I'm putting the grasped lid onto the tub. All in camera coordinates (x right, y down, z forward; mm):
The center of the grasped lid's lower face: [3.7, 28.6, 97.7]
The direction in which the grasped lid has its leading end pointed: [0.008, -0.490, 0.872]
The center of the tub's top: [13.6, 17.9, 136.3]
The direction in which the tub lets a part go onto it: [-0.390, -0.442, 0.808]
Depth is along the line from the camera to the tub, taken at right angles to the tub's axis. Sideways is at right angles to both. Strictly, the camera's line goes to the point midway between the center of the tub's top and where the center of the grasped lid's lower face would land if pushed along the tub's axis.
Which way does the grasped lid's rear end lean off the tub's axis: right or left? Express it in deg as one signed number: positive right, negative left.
-20.5
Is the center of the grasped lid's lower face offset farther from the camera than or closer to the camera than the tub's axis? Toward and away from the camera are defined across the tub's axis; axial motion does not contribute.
Closer
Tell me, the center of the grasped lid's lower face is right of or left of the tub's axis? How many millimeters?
Left, 16.6 mm
